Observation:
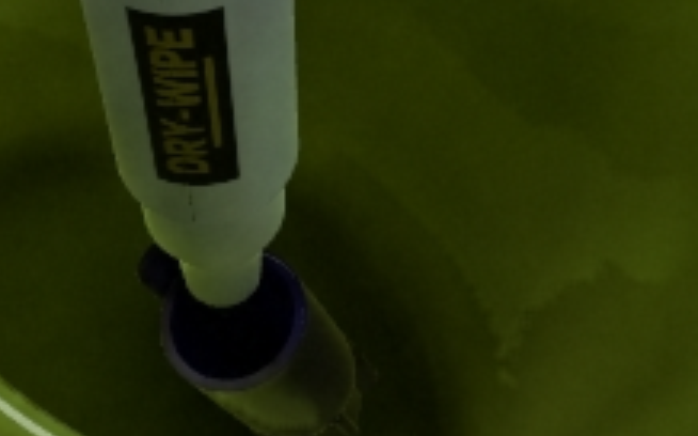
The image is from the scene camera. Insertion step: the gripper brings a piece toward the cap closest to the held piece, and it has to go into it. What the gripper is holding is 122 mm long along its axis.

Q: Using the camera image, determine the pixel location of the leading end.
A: (227, 310)

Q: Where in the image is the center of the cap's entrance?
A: (231, 316)

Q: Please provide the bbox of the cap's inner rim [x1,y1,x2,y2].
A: [170, 255, 294, 379]

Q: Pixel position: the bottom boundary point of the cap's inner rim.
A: (230, 380)

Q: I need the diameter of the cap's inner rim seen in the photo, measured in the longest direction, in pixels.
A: 131

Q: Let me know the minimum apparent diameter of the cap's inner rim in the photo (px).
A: 117

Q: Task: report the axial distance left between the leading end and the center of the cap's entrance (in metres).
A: 0.0021

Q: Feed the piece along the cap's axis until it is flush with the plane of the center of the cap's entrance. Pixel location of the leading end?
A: (233, 316)

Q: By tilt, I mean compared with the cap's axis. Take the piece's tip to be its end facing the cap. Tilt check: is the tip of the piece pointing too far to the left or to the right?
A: left

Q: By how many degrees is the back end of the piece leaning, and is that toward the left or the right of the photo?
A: 14°, toward the right.

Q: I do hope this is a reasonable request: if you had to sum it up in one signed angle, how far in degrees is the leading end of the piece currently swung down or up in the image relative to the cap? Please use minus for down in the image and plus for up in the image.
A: -10°

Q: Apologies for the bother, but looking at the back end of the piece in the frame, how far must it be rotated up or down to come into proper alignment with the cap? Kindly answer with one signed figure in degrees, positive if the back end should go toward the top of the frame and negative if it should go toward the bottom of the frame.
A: -10°

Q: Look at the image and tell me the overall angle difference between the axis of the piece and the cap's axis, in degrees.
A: 17
